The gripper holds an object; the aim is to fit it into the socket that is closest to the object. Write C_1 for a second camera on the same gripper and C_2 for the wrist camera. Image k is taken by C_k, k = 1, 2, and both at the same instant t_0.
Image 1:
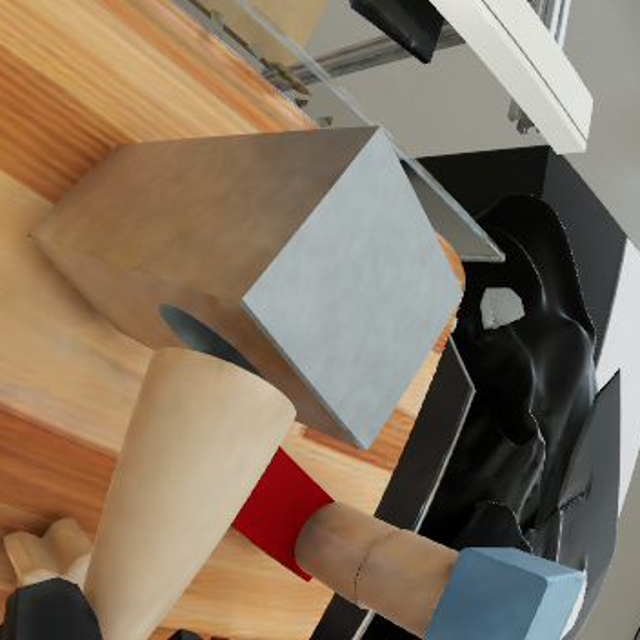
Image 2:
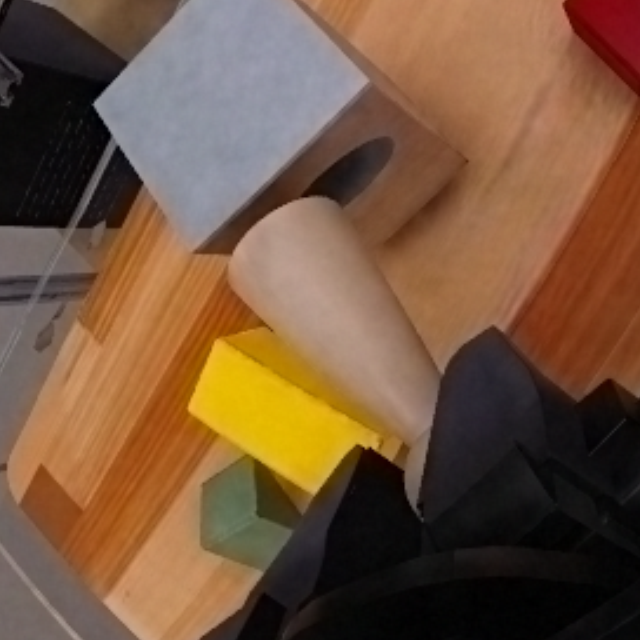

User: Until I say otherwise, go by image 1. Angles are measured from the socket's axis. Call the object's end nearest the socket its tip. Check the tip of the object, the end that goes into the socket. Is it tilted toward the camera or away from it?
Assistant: Away from it
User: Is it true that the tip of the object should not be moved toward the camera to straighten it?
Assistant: No
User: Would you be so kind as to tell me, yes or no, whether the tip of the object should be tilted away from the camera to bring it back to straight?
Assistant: No
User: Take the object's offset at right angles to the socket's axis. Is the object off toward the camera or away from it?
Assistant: toward
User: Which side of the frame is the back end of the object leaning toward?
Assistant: Right
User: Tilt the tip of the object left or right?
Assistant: Right
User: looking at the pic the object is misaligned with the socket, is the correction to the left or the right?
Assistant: to the left
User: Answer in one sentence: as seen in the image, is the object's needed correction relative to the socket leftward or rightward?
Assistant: Its needed correction is leftward.
